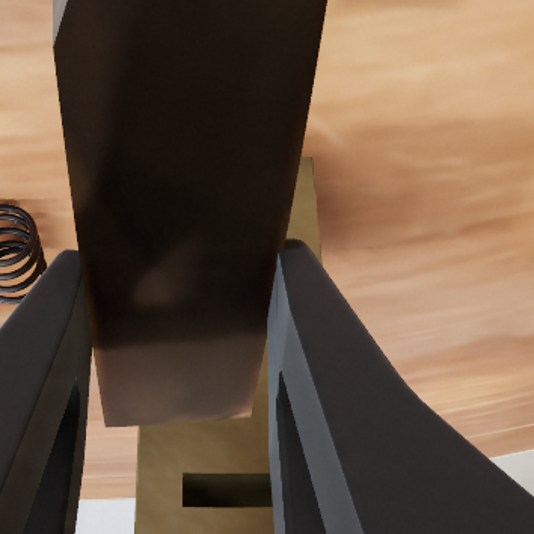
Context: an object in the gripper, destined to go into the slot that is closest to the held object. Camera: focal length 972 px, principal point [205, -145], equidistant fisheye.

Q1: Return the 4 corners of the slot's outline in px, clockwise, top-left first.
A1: [182, 472], [308, 472], [310, 506], [182, 507]

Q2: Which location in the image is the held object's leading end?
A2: [176, 405]

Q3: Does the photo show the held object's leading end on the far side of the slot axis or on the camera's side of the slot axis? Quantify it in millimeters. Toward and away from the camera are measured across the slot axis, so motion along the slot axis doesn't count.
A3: 0 mm

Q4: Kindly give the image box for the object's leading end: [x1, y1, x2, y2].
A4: [102, 381, 250, 429]

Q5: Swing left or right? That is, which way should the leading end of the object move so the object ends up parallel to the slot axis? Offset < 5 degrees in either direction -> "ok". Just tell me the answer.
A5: ok

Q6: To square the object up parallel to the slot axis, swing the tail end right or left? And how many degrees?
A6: 0.6 degrees right

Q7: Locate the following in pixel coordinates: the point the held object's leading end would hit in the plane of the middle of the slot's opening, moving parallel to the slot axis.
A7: [171, 478]

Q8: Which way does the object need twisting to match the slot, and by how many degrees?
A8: Clockwise, 6.8°

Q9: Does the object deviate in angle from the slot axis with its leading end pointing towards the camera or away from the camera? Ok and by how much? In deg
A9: 0.6 degrees towards

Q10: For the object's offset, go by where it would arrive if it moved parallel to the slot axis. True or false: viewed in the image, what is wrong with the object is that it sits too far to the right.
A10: False

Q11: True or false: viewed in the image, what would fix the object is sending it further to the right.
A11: True

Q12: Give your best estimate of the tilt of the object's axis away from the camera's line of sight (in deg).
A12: 23.4

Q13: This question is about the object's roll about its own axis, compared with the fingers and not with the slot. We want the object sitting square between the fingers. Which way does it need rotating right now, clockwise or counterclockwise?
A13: It needs rotating clockwise, by 7.5°.

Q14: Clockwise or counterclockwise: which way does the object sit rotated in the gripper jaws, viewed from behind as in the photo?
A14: Counterclockwise

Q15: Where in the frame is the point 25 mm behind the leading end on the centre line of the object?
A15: [178, 328]

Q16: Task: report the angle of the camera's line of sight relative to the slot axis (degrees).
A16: 18.5

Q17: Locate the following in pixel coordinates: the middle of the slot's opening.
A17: [246, 490]

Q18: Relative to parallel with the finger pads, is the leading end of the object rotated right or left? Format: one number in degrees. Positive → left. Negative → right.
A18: 0.4
